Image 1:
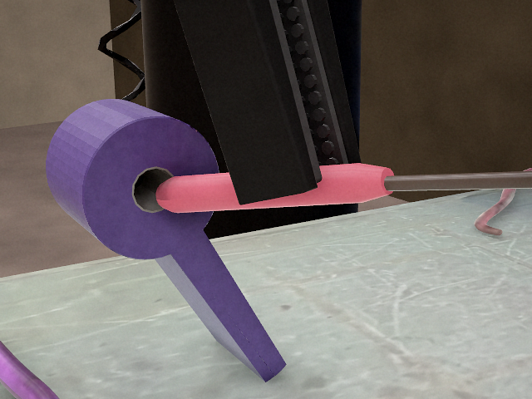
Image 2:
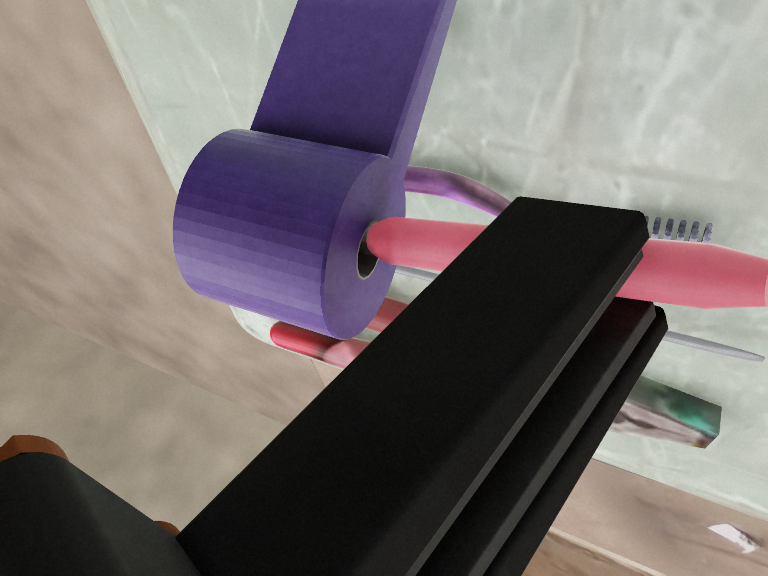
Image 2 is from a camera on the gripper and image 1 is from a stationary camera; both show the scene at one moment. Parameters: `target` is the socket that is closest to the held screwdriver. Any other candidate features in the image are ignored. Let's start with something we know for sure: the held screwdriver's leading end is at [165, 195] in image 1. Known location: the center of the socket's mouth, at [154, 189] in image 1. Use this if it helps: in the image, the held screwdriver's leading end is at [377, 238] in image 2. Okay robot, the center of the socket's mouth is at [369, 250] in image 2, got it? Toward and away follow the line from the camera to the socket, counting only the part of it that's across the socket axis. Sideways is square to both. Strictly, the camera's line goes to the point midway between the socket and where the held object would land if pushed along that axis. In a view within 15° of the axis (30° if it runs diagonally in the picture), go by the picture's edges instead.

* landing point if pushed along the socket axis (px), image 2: [371, 237]
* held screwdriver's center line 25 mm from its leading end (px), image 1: [230, 191]
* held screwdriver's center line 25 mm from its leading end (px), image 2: [473, 251]
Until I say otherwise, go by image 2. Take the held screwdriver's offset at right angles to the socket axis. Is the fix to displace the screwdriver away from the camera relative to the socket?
Yes
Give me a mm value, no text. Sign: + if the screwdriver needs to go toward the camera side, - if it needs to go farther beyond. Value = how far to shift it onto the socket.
-0.7
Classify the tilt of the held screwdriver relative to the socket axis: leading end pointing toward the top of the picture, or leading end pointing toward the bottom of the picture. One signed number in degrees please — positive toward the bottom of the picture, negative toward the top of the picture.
+4
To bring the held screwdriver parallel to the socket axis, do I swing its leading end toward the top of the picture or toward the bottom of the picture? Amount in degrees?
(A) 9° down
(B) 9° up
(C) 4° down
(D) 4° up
D
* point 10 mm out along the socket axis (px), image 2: [412, 261]
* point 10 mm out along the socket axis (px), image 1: [169, 198]
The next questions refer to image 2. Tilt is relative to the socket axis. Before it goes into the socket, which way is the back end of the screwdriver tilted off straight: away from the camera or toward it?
The back end is tilted 23° toward the camera.
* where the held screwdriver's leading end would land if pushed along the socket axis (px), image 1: [163, 194]
